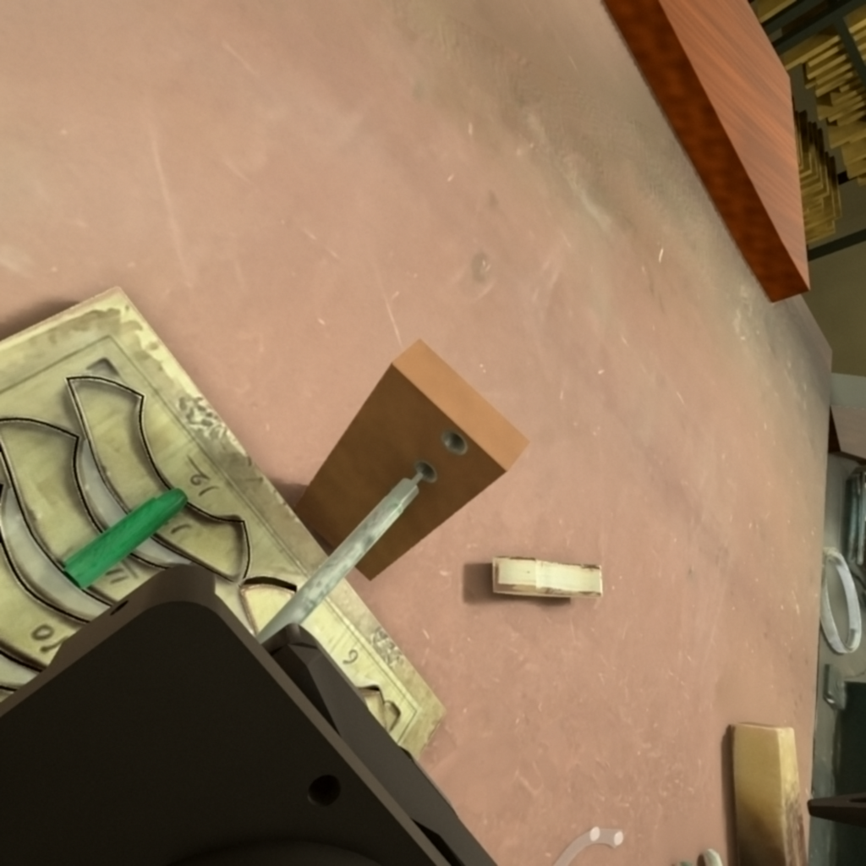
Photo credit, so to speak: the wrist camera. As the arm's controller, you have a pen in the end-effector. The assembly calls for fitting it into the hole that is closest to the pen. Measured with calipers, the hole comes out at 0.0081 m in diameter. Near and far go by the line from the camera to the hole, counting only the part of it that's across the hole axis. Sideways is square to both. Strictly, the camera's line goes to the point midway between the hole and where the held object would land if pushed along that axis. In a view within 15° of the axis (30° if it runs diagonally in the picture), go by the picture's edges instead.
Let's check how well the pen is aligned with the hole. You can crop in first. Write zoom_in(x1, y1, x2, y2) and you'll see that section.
zoom_in(370, 440, 470, 540)
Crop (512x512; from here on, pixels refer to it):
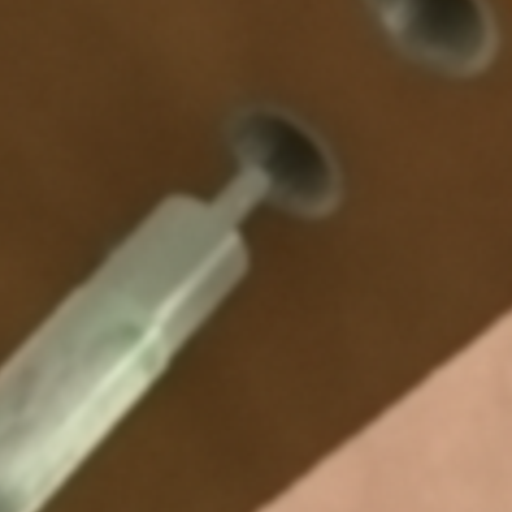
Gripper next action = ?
It's lined up and straight, so guide it straight in.
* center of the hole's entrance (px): (281, 160)
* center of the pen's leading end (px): (262, 173)
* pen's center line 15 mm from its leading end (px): (134, 312)
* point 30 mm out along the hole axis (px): (22, 444)
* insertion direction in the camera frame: [0.53, -0.56, 0.64]
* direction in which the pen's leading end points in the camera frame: [0.55, -0.57, 0.61]
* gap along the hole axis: 1.5 mm
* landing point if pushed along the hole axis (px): (274, 160)
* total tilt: 2 deg
